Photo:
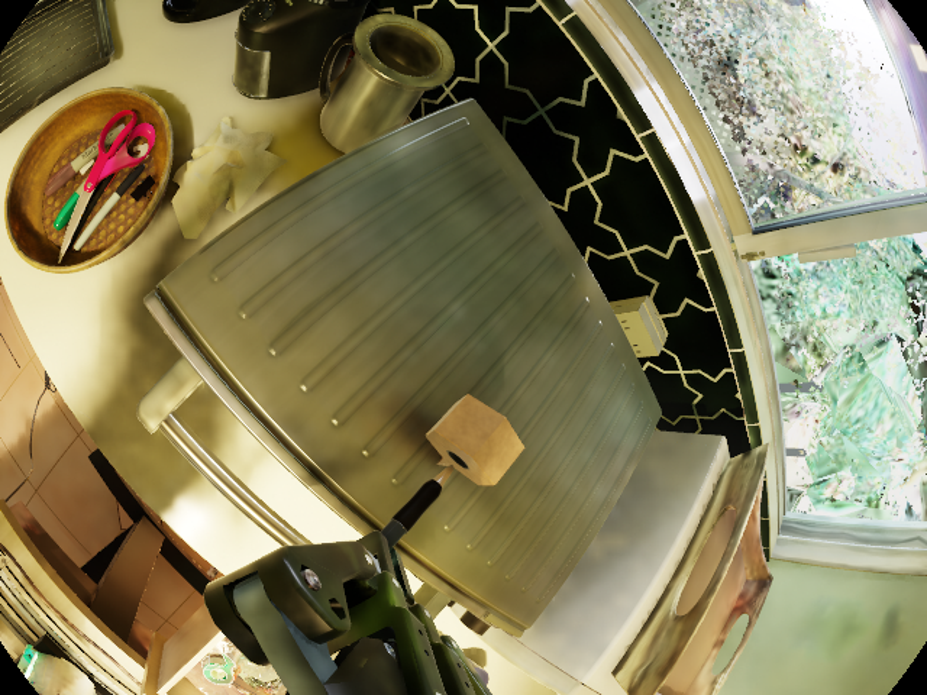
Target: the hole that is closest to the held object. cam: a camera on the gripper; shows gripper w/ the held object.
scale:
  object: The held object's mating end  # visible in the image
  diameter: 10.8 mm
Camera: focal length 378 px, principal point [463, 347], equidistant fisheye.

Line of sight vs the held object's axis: 59°
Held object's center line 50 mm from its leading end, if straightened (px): [392, 531]
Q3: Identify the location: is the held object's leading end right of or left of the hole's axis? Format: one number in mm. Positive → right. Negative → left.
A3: -0.1
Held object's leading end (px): [452, 466]
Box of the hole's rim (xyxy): [448, 451, 467, 468]
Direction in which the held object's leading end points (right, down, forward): [0.54, -0.45, 0.71]
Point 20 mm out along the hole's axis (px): [434, 486]
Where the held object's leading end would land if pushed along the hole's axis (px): [457, 460]
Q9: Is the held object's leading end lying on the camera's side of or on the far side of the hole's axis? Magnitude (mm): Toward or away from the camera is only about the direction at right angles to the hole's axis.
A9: Hard to tell from this view: probably between 3.0 mm to the camera's side and 12.0 mm to the far side. A closer look or another angle would help.
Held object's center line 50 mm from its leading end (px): [396, 528]
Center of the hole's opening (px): [458, 460]
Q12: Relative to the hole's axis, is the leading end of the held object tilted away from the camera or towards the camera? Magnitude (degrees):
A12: Away, 20°
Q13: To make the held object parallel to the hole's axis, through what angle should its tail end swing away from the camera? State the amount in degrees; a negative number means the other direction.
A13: 20
